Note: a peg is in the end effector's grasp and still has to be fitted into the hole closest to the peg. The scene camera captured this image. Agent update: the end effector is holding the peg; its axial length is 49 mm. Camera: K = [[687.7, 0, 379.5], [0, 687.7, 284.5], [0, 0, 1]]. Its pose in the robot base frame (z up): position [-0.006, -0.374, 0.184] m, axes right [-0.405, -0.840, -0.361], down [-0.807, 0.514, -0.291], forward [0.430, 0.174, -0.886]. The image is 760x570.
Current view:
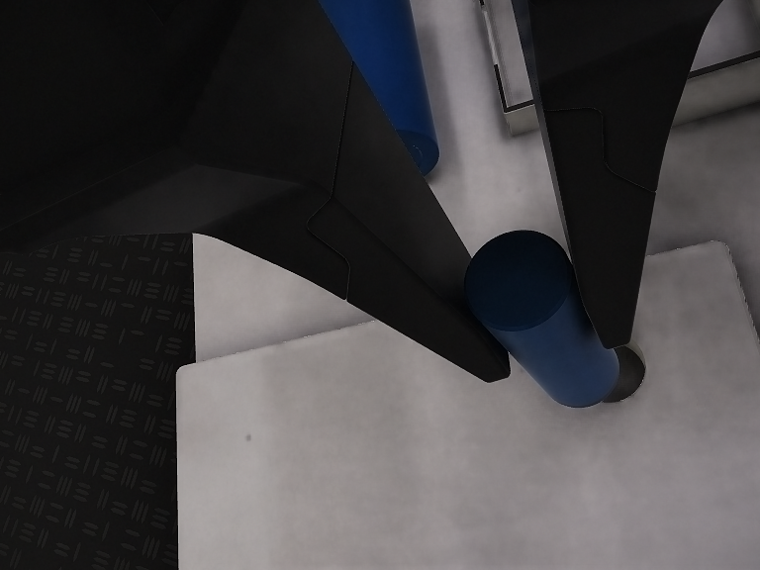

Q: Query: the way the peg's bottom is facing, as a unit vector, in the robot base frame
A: [-0.12, -0.02, -0.99]
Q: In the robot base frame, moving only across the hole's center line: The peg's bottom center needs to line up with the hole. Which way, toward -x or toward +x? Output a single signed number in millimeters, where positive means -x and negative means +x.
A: -2.1
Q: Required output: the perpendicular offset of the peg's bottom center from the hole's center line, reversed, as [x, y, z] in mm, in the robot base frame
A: [2.1, -5.9, 0.0]
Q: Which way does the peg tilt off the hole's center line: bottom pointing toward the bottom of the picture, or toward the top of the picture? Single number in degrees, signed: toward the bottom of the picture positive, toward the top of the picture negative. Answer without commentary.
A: 6
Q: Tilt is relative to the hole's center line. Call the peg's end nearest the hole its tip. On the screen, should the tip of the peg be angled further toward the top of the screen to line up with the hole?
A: Yes
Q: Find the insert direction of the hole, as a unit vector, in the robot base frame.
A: [0.00, 0.00, -1.00]
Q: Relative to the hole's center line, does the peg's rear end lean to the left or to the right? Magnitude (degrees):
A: left, 4 deg
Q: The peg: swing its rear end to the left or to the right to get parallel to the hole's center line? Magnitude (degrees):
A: right, 4 deg
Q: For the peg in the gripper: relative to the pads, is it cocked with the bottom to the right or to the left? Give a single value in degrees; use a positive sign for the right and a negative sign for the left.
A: -1
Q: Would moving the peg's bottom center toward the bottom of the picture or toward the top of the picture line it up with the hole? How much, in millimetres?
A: up, 4.4 mm
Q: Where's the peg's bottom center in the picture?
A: [578, 369]
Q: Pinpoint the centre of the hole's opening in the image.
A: [606, 365]
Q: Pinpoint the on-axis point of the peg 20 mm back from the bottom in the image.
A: [557, 339]
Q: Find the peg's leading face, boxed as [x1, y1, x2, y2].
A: [539, 332, 619, 408]
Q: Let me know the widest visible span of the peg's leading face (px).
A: 80 px
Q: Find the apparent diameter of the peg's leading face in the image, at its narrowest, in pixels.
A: 76 px
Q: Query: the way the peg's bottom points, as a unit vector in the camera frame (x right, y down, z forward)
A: [0.43, 0.37, 0.82]
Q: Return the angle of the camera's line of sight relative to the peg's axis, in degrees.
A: 19 deg
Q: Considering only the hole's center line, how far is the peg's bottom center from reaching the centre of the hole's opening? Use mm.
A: Unclear when looking along the axis: probably 13 to 30 mm. A side view would help.
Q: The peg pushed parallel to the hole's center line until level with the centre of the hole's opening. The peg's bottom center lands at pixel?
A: [588, 386]
